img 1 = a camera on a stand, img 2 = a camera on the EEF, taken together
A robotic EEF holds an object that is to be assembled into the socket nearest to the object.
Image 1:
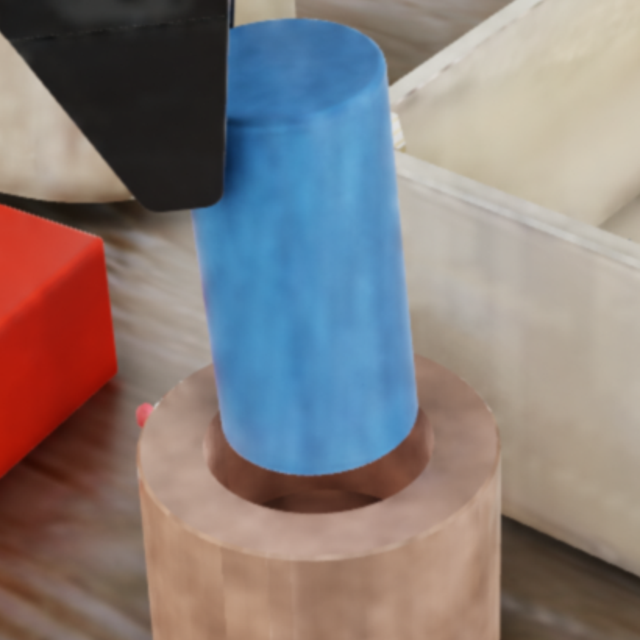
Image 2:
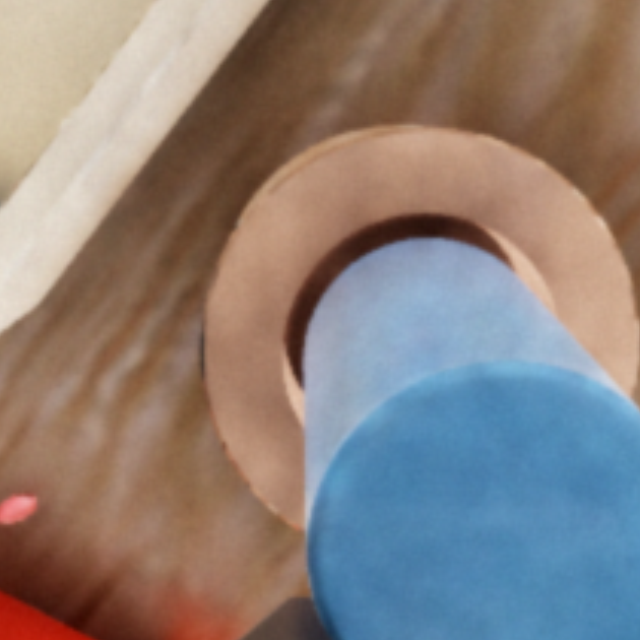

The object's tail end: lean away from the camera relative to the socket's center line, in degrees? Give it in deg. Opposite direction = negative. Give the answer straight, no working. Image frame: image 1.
1
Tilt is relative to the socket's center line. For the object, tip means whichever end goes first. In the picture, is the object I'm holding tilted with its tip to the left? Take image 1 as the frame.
No
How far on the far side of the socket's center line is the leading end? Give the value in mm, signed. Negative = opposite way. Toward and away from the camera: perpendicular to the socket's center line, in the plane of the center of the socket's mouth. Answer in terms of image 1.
0
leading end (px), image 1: (320, 417)
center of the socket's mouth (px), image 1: (318, 441)
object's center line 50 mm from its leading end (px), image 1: (287, 129)
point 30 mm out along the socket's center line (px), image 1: (311, 276)
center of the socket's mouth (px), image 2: (423, 356)
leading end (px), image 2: (426, 359)
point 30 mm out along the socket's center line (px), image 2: (455, 410)
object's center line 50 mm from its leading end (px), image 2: (486, 505)
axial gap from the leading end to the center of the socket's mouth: 4 mm
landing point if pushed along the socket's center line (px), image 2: (422, 353)
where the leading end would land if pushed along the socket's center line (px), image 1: (321, 441)
